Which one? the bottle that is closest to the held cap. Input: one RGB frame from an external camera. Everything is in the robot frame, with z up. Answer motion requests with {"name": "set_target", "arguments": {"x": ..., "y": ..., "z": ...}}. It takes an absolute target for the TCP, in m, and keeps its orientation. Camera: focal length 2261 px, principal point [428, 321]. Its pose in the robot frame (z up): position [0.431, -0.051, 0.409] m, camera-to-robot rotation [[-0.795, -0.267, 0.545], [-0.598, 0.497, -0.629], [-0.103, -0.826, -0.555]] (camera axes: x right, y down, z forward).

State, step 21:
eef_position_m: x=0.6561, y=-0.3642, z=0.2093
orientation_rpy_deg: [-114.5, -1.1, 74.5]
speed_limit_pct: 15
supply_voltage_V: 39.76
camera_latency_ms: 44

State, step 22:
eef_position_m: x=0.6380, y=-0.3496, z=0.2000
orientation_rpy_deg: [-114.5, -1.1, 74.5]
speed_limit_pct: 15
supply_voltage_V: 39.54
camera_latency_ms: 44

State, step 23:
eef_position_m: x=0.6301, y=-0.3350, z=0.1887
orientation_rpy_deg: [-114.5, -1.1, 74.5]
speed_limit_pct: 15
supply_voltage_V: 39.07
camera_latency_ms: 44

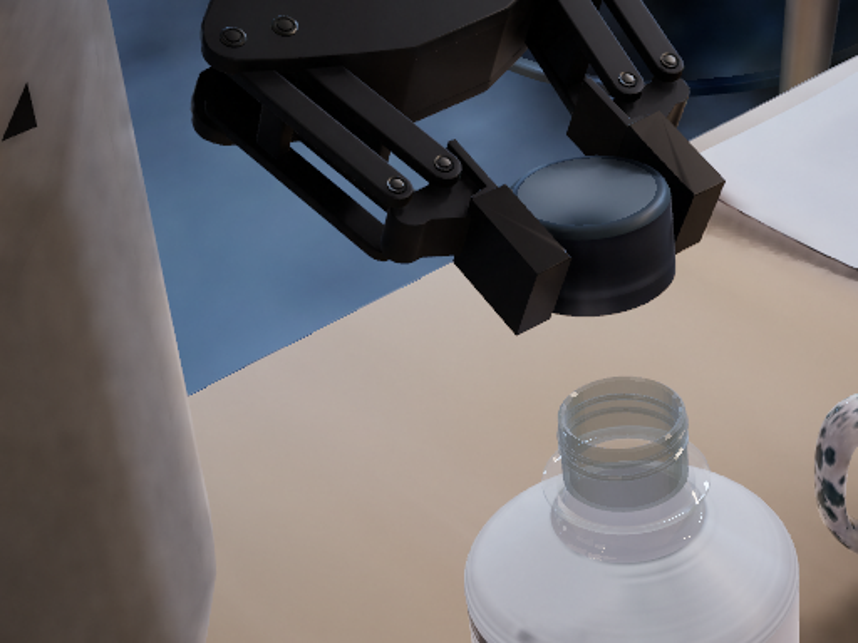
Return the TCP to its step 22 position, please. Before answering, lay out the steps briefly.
Now at x=0.6301, y=-0.3350, z=0.1887
Move by x=0.0079, y=-0.0146, z=0.0113
x: 0.6301 + 0.0079 = 0.6380
y: -0.3350 - 0.0146 = -0.3496
z: 0.1887 + 0.0113 = 0.2000
Answer: {"name": "set_target", "arguments": {"x": 0.6380, "y": -0.3496, "z": 0.2000}}

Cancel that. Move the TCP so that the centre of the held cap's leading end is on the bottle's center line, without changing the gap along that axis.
{"name": "set_target", "arguments": {"x": 0.6263, "y": -0.3356, "z": 0.1887}}

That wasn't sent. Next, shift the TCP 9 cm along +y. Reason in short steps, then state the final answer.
Now at x=0.6301, y=-0.3350, z=0.1887
Move by x=0.0000, y=0.0900, z=0.0000
x: 0.6301 + 0.0000 = 0.6301
y: -0.3350 + 0.0900 = -0.2450
z: 0.1887 + 0.0000 = 0.1887
Answer: {"name": "set_target", "arguments": {"x": 0.6301, "y": -0.2450, "z": 0.1887}}

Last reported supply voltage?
39.07 V
